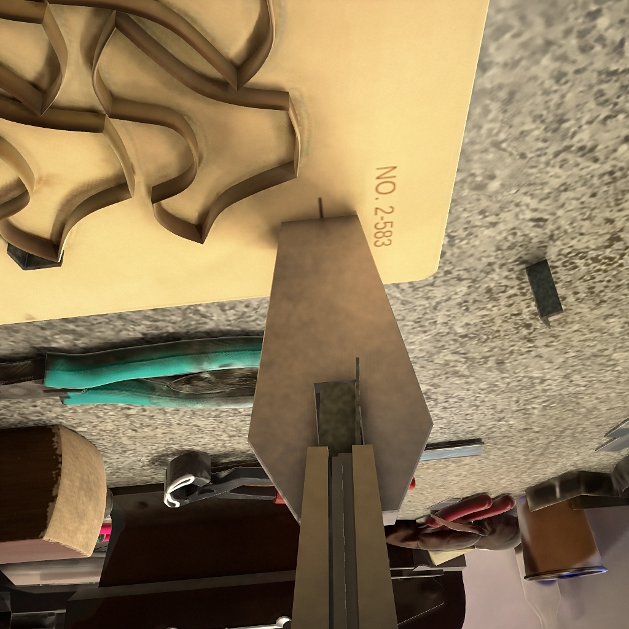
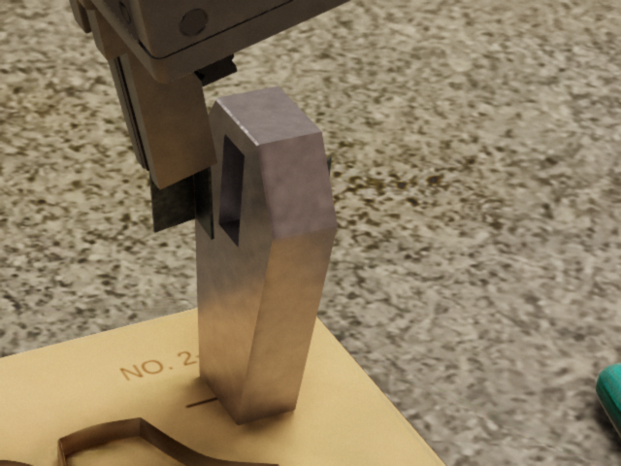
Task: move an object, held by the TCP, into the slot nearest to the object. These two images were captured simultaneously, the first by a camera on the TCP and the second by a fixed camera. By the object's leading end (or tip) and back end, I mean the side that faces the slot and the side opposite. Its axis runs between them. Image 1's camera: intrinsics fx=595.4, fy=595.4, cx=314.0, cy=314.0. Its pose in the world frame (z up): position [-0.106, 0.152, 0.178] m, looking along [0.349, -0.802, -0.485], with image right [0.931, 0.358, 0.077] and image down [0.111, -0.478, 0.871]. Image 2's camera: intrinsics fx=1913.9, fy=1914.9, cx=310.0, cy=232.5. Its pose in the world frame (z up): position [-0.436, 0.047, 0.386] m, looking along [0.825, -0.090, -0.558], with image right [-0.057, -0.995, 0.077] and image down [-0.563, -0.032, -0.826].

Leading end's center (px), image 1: (339, 431)
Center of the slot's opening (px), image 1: (340, 431)
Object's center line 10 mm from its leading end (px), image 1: (338, 410)
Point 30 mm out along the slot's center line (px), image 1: (336, 384)
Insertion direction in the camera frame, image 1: [0.06, 0.48, 0.87]
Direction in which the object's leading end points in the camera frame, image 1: [0.07, 0.60, 0.80]
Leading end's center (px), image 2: (204, 189)
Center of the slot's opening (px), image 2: (231, 190)
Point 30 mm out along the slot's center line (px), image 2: (116, 215)
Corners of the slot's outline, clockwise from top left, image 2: (224, 132), (244, 155), (238, 247), (218, 223)
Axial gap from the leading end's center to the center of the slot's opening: 7 mm
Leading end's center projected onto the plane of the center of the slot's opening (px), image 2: (232, 183)
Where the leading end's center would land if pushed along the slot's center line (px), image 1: (340, 440)
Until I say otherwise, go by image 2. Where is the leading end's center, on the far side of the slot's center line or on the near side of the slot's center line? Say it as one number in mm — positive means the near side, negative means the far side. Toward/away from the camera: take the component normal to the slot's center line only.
+1
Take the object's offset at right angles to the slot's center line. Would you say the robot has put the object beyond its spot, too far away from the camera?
No
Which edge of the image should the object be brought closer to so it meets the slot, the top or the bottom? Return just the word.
bottom
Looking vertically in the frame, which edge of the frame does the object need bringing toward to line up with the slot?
The bottom edge
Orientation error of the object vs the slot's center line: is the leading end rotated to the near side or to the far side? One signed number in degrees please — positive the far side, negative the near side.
-5
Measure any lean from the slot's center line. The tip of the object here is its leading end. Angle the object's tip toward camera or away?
away
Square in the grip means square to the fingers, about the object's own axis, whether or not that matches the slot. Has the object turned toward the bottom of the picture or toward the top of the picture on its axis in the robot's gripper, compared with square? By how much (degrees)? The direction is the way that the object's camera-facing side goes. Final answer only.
Down, 2 degrees
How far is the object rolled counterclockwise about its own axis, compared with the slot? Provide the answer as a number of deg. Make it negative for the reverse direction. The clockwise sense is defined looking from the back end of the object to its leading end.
-6
